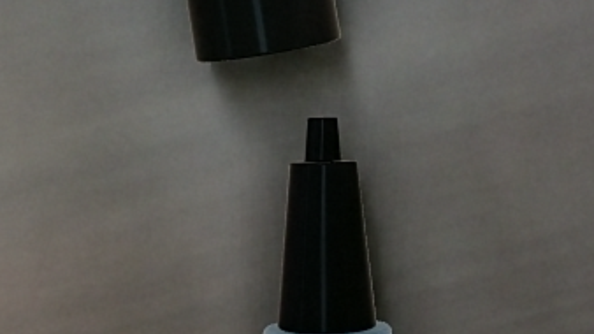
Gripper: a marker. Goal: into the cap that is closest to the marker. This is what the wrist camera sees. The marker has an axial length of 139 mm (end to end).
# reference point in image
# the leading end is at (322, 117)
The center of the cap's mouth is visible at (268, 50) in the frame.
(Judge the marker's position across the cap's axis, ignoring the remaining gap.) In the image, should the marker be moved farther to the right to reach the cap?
No
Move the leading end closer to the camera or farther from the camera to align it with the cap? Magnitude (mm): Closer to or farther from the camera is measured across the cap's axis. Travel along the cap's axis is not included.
Hard to tell from this view: somewhere between 14.0 mm closer and 1.0 mm farther. I'd look again from closer, or from another side.
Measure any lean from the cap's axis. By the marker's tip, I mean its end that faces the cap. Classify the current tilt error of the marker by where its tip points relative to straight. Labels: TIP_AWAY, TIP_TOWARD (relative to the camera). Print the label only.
TIP_AWAY
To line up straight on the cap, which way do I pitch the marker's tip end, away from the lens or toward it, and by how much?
Toward the lens, 7°
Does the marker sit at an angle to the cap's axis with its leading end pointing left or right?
right
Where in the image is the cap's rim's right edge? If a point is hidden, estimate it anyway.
(331, 40)
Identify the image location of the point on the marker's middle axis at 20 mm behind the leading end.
(326, 286)
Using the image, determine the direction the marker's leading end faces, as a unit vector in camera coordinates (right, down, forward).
[-0.02, -0.99, -0.13]
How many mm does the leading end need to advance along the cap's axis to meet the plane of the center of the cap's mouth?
8.8 mm
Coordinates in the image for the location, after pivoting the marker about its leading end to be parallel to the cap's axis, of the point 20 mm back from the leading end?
(348, 280)
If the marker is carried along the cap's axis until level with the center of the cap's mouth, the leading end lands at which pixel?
(310, 42)
